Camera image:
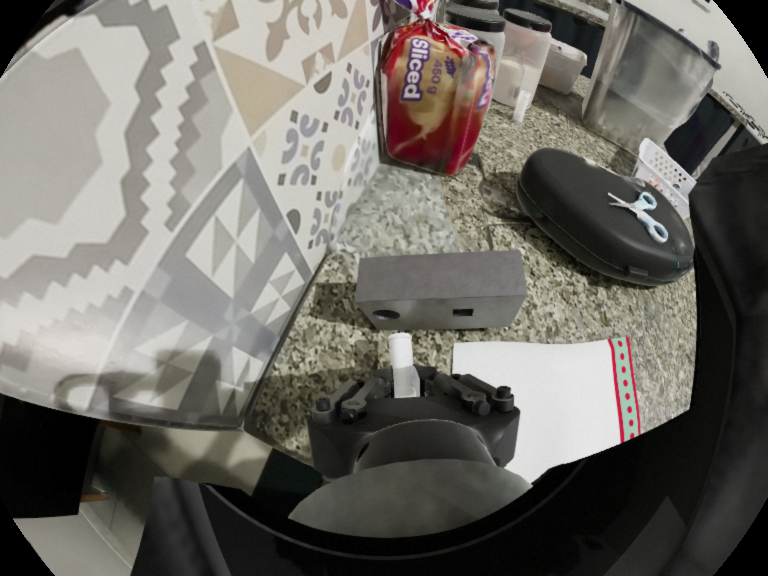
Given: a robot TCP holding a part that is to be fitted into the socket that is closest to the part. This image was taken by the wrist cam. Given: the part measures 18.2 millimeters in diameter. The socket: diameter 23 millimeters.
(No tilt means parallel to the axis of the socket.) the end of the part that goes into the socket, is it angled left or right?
left
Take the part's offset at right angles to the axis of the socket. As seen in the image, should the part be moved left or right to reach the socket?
Left
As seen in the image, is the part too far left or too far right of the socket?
Too far right
